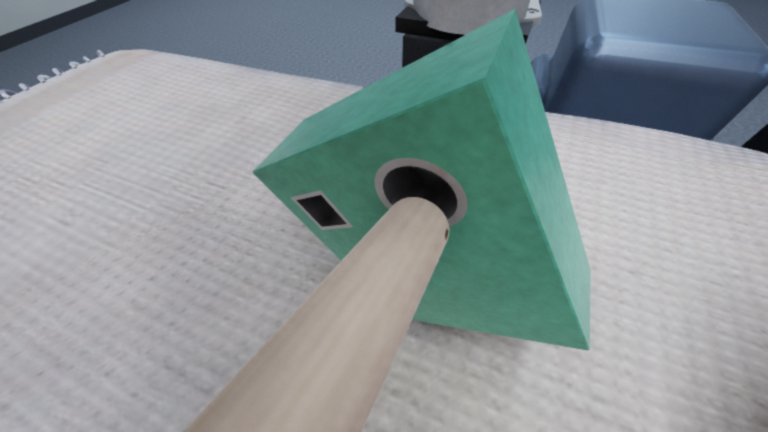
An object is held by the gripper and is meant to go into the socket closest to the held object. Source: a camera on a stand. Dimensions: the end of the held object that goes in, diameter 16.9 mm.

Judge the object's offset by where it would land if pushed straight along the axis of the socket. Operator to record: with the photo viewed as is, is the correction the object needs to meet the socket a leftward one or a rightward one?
Leftward

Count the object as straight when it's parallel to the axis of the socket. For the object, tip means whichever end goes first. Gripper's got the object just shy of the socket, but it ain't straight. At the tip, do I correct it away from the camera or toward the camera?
Toward

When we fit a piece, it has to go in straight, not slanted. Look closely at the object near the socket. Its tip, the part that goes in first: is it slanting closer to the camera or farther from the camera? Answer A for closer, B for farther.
B

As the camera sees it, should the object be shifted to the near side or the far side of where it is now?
the near side

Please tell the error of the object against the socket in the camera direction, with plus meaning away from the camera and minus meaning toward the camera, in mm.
+1 mm
